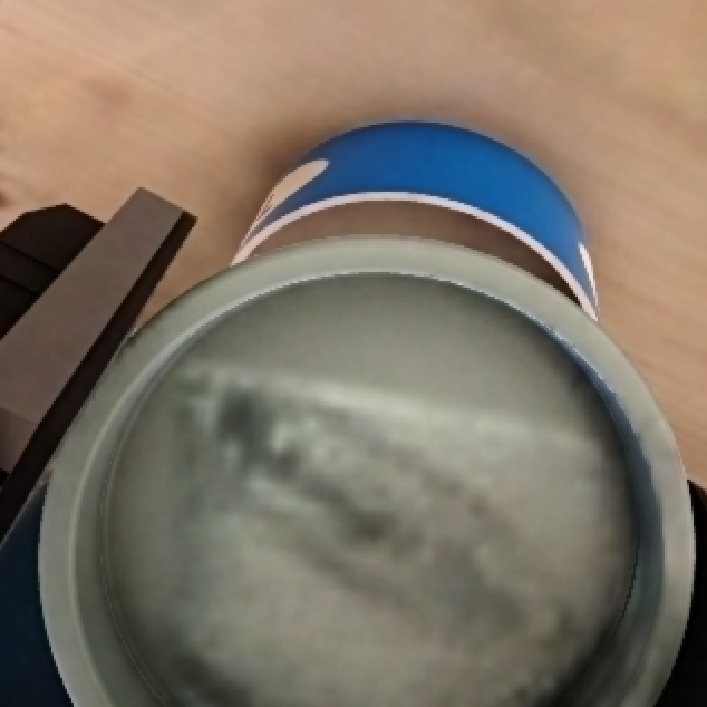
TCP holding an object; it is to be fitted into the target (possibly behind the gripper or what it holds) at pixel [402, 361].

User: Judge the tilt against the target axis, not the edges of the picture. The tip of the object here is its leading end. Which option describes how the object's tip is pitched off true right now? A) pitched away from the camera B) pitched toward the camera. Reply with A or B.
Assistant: A

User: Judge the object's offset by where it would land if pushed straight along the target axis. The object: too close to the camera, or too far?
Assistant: Too close

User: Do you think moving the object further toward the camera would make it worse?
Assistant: Yes

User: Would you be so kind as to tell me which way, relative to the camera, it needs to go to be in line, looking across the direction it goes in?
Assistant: Away from the camera

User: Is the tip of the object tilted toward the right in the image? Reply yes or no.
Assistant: no

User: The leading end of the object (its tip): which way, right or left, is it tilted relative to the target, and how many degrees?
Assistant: Left, 6°

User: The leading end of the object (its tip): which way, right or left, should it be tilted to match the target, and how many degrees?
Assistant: Right, 6°
